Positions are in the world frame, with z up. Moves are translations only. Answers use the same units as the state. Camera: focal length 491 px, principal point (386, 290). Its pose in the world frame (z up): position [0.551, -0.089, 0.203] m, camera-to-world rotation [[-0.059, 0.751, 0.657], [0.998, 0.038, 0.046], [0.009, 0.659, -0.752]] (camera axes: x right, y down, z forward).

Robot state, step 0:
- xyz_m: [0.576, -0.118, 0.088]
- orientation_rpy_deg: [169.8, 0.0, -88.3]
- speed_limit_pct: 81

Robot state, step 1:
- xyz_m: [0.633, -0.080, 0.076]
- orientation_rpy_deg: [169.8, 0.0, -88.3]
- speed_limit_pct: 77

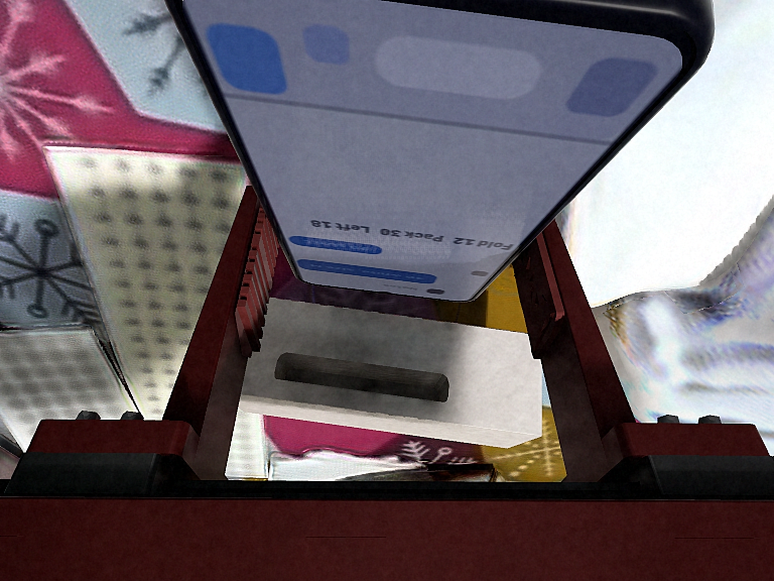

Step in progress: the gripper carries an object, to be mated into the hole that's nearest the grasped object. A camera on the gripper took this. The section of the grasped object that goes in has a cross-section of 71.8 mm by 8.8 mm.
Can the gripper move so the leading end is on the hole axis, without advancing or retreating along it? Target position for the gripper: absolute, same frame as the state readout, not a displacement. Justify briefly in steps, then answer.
Now at [0.633, -0.080, 0.076]
Move by [0.014, -0.008, 0.029]
x: 0.633 + 0.014 = 0.647
y: -0.080 - 0.008 = -0.088
z: 0.076 + 0.029 = 0.105
=> [0.647, -0.088, 0.105]
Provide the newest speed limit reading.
77%
